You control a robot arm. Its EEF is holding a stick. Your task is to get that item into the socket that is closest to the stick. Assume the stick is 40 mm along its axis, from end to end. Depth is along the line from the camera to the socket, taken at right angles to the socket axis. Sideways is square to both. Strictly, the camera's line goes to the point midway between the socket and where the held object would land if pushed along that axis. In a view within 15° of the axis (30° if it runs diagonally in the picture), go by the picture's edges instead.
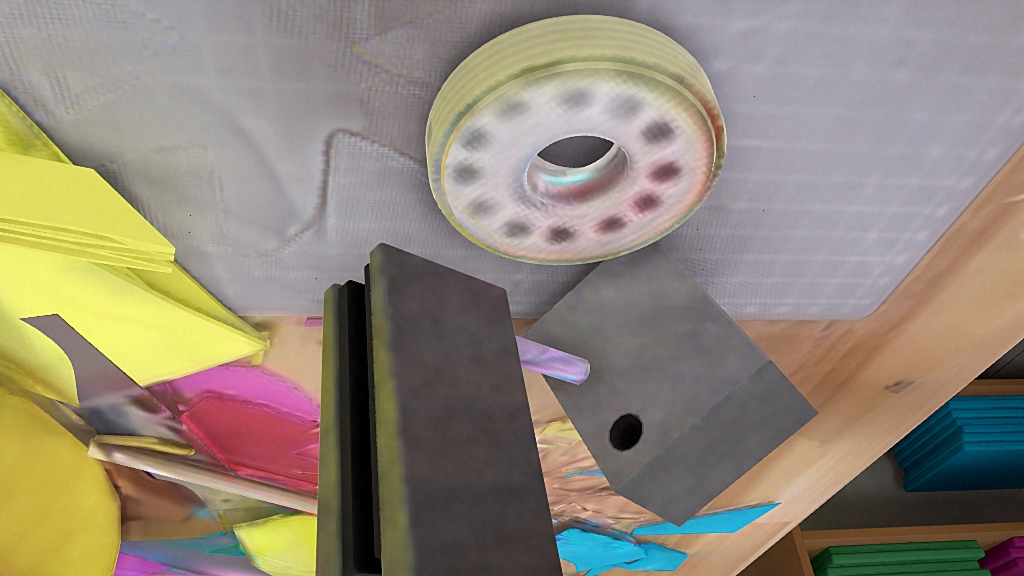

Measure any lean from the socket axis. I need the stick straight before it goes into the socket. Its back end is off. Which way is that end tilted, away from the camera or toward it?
Away from the camera.
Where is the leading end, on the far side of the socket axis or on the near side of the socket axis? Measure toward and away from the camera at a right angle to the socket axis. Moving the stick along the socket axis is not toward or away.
Far side
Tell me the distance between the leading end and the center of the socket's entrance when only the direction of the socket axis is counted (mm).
11 mm
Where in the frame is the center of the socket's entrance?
[625, 432]
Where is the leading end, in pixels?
[580, 371]
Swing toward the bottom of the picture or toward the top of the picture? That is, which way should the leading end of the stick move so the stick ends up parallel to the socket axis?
Down
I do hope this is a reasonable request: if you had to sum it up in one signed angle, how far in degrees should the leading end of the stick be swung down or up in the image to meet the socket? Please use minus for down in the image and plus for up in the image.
-12.2°
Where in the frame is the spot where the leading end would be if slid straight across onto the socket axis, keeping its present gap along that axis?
[601, 415]
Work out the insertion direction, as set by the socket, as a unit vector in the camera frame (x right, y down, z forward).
[0.57, 0.44, 0.69]
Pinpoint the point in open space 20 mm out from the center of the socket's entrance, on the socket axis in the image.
[579, 401]
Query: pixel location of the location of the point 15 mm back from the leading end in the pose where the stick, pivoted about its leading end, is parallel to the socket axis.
[544, 345]
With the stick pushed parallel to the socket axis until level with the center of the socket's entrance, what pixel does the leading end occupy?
[605, 389]
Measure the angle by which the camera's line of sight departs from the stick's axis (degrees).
45.0°
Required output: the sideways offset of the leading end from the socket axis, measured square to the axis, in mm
12 mm
